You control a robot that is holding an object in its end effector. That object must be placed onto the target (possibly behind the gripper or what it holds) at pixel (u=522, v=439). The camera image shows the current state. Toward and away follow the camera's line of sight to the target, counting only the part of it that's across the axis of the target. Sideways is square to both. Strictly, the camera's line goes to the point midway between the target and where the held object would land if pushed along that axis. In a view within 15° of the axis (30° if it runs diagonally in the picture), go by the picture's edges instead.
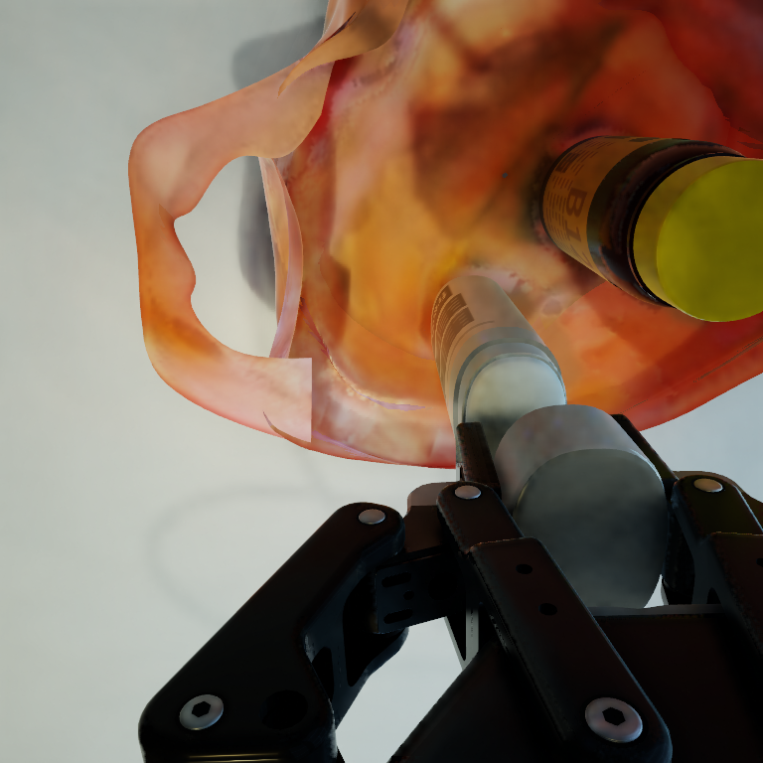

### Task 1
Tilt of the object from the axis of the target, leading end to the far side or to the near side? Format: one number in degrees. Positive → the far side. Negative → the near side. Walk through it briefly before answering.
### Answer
If it were straight, the object would be seen about 34° from end-on
It's seen about 33° from end-on
Its back end leans 34 - 33 = 1° to the near side, so its leading end points to the far side
Answer: +1
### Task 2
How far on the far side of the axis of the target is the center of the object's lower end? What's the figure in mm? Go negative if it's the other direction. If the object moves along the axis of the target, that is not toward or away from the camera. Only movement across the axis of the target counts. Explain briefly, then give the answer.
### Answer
Leading end at (559, 494), target at (522, 439)
Gap along the axis ≈ 25.1 mm
Pushed straight on, it lands at (534, 445)
Its miss has a component of 10.2 px to the far side
Scale that way ≈ 3.42 px/mm
Offset = 10.2 / 3.42 = 3.0 mm
Answer: +3.0
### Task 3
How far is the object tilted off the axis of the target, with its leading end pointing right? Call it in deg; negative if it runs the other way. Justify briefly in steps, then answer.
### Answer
Leading end at (559, 494)
20 mm back along its center line: (586, 546)
If it were straight, that would be at (587, 547)
The difference has a component of 0.0 px left
At about 5.19 px/mm, that's 0.0 / 5.19 = 0.0 mm
Its back end leans asin(0.0 / 20) = 0° that way
Answer: 0
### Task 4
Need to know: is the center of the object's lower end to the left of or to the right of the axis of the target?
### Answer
right
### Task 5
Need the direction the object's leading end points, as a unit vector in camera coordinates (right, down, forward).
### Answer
[0.00, -0.34, 0.94]
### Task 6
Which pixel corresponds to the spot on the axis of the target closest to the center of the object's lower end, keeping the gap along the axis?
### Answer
(545, 488)
